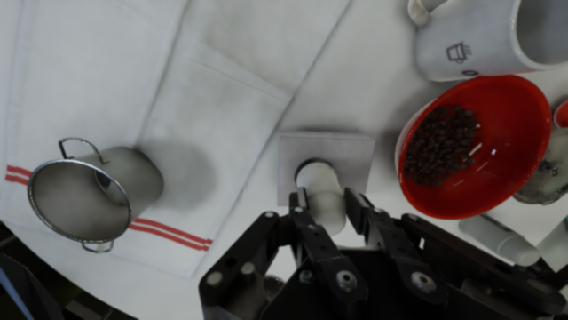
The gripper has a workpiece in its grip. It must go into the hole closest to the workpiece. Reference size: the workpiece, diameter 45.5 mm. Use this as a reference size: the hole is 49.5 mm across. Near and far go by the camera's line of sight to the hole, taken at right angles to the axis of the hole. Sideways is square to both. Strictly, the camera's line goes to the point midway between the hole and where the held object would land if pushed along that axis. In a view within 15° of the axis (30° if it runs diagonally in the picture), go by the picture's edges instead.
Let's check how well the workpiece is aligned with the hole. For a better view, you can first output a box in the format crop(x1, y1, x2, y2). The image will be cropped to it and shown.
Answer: crop(260, 140, 360, 240)
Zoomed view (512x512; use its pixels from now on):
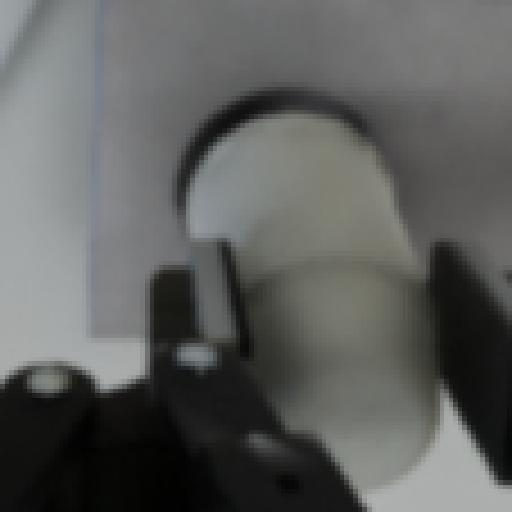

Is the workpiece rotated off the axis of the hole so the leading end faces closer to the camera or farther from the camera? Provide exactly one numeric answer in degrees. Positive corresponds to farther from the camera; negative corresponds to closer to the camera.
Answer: -1

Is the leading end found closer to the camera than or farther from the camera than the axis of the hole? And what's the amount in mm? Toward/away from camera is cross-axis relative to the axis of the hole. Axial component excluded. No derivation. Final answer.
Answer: Closer, 0.4 mm
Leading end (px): [289, 207]
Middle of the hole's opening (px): [282, 191]
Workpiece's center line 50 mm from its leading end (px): [332, 345]
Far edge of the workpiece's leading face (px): [327, 288]
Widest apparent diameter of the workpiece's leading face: 208 px
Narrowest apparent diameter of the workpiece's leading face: 183 px
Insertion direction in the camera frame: [-0.04, -0.31, 0.95]
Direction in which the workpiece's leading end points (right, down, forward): [0.02, -0.37, 0.93]
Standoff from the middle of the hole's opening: 9.4 mm
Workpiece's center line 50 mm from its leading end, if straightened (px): [348, 332]
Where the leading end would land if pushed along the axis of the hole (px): [280, 190]
